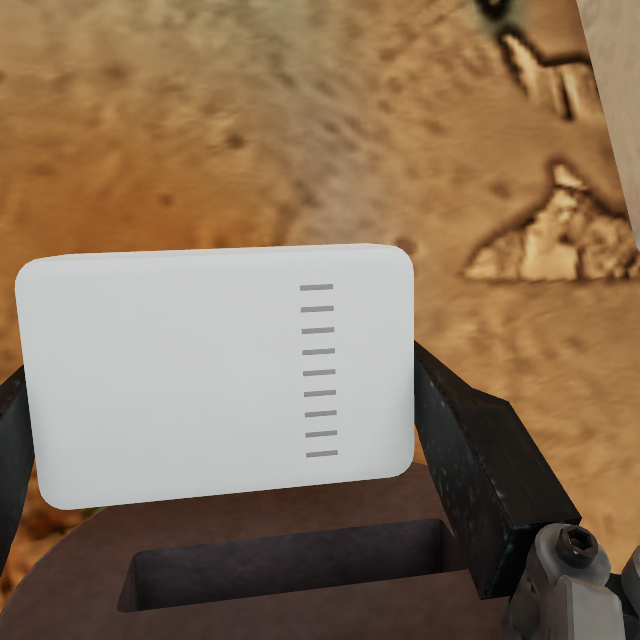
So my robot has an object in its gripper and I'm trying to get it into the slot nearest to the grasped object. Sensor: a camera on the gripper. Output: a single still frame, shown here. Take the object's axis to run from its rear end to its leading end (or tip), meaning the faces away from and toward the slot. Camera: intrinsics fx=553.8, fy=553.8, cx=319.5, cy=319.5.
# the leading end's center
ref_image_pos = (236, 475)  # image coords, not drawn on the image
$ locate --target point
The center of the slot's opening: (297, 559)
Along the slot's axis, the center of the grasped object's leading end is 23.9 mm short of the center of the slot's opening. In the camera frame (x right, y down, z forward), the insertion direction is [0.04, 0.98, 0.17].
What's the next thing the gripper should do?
Move the object 13.0 mm right and 1.0 mm away from the camera. Then push it straight in.
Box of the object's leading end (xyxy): [49, 443, 408, 515]
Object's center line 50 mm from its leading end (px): (224, 258)
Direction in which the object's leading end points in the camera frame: [0.03, 0.99, 0.16]
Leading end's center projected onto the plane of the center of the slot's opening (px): (243, 568)
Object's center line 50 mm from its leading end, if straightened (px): (221, 259)
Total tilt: 1 degree
